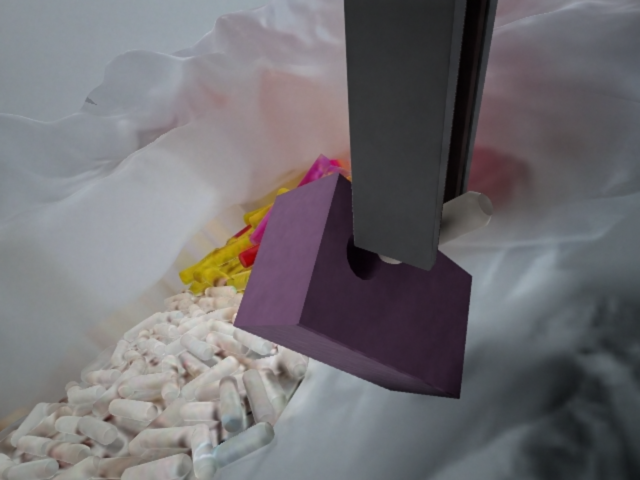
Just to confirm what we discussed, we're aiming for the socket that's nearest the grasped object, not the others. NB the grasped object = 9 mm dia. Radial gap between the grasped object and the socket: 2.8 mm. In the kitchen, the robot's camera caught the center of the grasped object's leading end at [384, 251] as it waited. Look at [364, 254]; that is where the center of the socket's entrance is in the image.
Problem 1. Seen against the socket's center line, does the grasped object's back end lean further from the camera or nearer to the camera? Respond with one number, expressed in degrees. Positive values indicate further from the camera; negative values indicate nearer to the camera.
-5
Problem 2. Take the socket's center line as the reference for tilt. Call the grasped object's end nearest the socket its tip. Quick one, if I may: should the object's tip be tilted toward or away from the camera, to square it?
Toward
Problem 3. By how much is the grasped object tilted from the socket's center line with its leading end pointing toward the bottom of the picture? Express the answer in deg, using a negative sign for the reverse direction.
+11
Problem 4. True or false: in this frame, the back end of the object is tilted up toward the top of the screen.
True
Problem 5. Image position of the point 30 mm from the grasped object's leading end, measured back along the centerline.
[475, 209]
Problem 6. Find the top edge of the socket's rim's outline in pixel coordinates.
[359, 229]
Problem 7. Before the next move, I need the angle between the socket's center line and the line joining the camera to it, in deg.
48 degrees
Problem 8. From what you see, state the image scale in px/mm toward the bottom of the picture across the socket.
3.5
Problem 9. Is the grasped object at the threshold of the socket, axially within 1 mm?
no
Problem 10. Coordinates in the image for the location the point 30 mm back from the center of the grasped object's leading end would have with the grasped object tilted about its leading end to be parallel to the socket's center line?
[487, 232]
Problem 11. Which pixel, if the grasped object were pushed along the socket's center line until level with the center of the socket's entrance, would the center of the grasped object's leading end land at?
[365, 254]
